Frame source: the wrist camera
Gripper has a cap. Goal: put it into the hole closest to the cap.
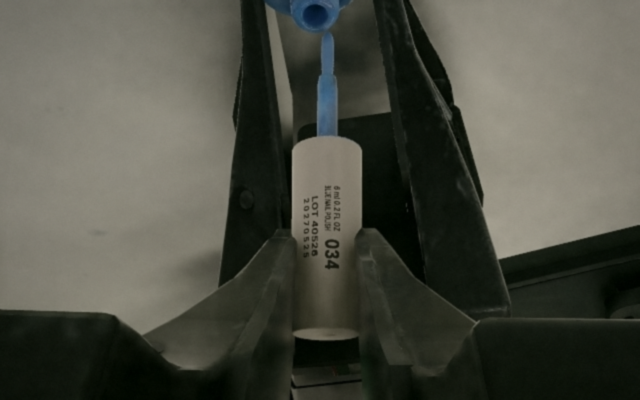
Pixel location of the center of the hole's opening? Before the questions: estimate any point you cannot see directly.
[315, 15]
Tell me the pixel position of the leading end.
[327, 33]
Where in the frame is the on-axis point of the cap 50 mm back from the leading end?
[326, 213]
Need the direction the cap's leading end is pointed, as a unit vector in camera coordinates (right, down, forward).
[0.01, -0.93, 0.38]
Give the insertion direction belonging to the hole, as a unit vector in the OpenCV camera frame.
[-0.04, -0.75, 0.66]
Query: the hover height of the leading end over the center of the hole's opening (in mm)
2 mm
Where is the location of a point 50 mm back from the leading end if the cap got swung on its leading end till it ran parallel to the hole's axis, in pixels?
[340, 172]
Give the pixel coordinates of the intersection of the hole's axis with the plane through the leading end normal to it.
[315, 20]
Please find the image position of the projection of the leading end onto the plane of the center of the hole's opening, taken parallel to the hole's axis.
[327, 28]
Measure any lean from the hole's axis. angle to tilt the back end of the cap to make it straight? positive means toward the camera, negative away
+19°
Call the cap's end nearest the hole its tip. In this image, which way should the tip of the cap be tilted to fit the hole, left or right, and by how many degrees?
Left, 4 degrees
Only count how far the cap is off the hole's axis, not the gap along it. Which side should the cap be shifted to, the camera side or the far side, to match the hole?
The camera side, 4 mm.
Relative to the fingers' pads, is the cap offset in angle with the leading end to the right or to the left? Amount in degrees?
0°
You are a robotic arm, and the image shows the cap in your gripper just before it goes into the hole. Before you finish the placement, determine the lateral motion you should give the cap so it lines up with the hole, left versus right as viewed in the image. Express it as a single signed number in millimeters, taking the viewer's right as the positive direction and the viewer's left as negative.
-3 mm
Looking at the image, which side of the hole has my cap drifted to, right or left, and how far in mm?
Right, 3 mm
